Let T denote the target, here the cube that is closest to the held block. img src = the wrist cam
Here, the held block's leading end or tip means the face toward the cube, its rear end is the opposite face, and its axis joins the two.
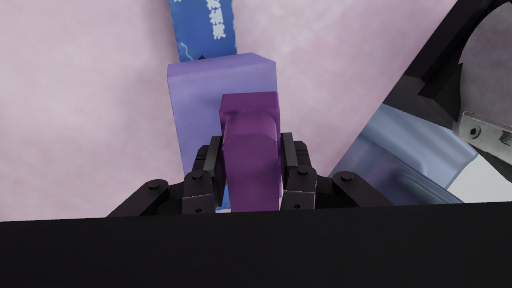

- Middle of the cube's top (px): [229, 121]
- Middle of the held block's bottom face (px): [253, 139]
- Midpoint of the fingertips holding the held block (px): [252, 154]
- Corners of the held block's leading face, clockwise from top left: [221, 93], [278, 90], [280, 179], [232, 181]
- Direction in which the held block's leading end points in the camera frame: [0.01, -0.58, 0.82]
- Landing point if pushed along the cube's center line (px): [243, 125]
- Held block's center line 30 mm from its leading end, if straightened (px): [266, 157]
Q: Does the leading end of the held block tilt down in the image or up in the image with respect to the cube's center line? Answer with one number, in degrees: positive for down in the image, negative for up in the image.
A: -16
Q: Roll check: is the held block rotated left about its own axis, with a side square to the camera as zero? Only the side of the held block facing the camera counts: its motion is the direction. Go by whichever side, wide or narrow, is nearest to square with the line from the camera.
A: Yes
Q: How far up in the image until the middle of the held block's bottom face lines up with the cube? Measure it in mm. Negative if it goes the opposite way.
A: +3.6
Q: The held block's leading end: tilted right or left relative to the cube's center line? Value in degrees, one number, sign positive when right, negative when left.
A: +13
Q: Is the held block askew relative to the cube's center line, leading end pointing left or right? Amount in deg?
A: Right, 13 deg
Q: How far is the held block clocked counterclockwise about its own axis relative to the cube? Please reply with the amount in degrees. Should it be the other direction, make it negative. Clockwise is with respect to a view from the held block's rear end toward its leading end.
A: -1
